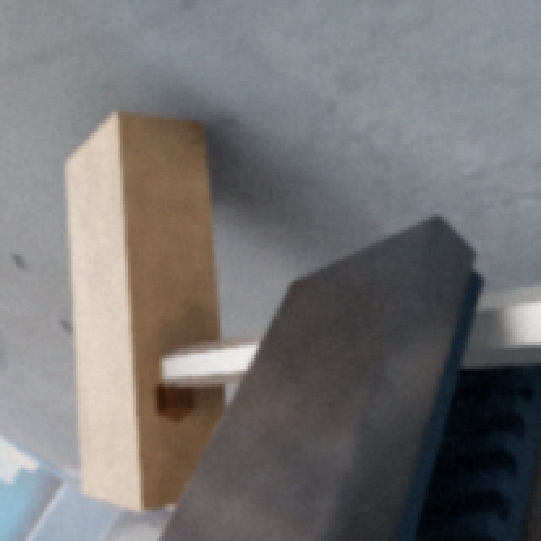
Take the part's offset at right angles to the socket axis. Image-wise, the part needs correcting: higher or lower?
Lower
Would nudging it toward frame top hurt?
Yes
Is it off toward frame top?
Yes
